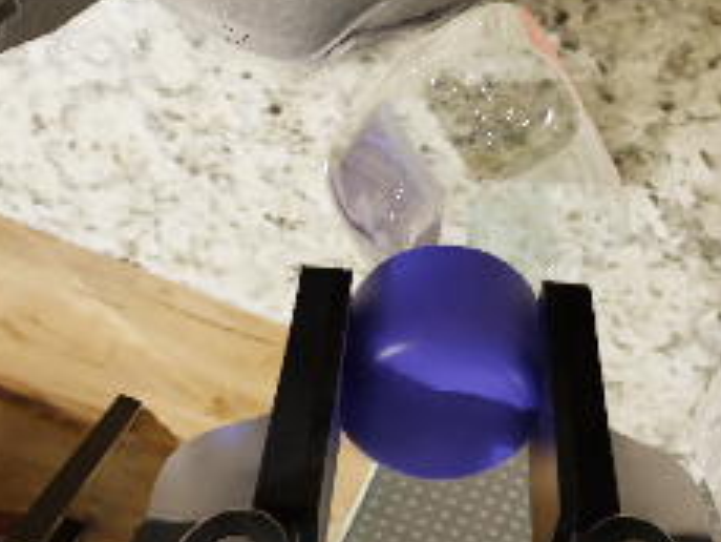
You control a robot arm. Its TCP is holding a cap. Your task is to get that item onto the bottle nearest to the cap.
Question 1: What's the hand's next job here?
Swing the cap's back end 13° towards the camera, pivoting on its leading end. Move the cap 4 mm right and 2 mm towards the camera. Then push it straight on.
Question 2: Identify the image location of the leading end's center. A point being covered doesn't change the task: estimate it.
(445, 323)
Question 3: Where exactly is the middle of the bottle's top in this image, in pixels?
(474, 280)
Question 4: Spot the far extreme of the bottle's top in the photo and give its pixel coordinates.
(469, 347)
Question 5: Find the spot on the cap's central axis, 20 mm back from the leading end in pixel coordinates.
(439, 417)
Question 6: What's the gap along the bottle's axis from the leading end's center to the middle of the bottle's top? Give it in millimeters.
12 mm
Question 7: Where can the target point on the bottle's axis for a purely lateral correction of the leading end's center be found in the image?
(473, 311)
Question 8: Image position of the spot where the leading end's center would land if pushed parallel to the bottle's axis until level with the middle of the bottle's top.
(449, 291)
